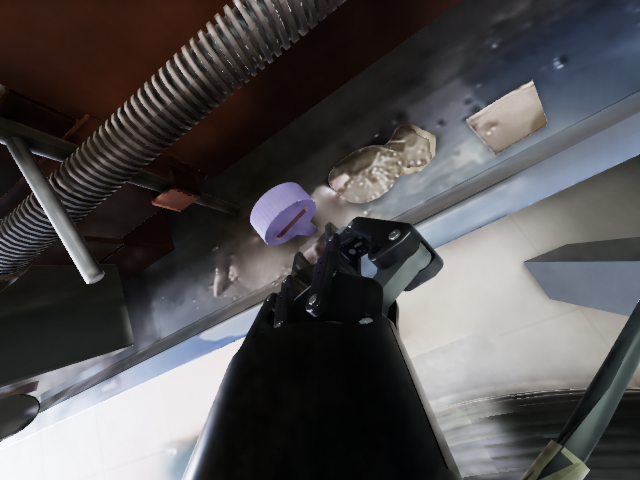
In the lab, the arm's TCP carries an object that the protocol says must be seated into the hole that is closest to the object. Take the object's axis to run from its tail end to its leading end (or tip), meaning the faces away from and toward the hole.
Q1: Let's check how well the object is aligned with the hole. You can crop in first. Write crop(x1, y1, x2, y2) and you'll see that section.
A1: crop(260, 190, 360, 290)
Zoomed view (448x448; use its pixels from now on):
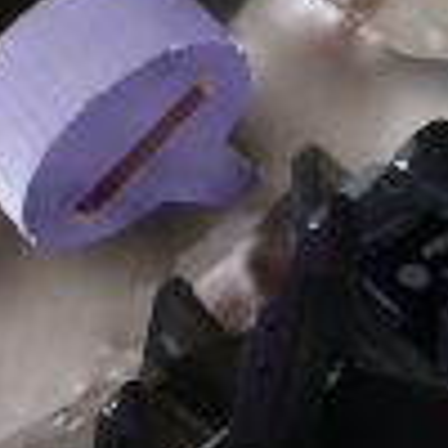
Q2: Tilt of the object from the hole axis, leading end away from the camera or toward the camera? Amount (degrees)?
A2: Toward, 1 deg
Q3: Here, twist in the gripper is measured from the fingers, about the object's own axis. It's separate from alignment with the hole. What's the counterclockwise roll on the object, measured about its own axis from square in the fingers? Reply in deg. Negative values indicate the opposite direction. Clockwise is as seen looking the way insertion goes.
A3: 1
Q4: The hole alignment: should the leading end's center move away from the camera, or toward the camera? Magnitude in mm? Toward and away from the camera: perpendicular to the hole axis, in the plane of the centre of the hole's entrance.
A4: Hard to tell from this view: probably between 13.0 mm toward and 3.0 mm toward. I'd look again from closer, or from another side.
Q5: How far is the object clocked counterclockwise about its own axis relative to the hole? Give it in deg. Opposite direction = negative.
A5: 9
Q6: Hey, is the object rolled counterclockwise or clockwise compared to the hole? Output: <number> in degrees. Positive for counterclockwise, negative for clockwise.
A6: 9
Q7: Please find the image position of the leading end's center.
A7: [253, 232]
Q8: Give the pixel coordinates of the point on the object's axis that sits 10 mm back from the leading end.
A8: [281, 266]
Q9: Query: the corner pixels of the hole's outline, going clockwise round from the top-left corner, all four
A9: [196, 81], [213, 92], [93, 215], [72, 209]
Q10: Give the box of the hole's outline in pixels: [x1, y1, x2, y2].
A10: [72, 81, 213, 215]
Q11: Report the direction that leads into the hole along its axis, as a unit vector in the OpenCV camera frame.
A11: [-0.64, -0.71, 0.29]
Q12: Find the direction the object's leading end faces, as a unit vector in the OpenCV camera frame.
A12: [-0.61, -0.74, 0.27]
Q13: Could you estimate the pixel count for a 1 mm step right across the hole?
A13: 4.5
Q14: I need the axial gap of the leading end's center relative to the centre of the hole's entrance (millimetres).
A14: 28.5 mm
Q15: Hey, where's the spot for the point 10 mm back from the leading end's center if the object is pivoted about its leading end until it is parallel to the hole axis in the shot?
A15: [282, 265]
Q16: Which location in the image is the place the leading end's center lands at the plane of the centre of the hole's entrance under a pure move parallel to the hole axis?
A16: [174, 143]
